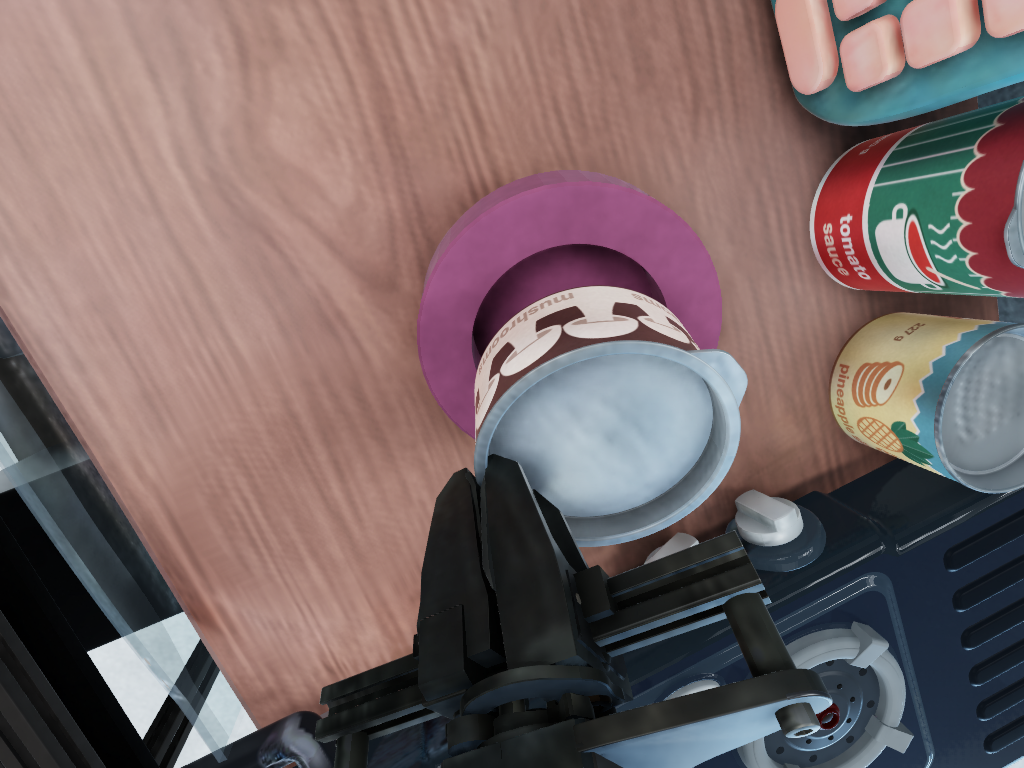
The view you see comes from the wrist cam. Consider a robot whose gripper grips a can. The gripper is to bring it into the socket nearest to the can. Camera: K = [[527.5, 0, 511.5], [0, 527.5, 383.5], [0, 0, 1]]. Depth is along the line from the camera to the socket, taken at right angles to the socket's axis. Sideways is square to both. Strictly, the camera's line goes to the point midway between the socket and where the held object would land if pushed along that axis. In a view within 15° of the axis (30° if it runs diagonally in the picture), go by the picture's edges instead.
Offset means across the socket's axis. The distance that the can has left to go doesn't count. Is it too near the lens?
No
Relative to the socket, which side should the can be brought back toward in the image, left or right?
Right
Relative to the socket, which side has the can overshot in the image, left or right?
Left
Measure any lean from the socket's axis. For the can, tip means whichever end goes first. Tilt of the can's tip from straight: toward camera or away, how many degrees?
Toward, 4°
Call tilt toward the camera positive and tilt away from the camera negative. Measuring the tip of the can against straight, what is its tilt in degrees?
+4°
